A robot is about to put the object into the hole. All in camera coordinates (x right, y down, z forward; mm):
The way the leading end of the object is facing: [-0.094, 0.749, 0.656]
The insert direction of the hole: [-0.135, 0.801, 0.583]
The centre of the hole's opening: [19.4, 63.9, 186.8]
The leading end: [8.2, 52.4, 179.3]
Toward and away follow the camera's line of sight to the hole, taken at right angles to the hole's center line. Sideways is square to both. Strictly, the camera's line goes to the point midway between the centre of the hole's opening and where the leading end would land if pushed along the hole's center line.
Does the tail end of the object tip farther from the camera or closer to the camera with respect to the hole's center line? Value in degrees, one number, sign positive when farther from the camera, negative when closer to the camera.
-6

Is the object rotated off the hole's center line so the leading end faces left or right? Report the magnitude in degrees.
right, 1 deg

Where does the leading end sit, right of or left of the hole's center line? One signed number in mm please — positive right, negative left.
-12.7
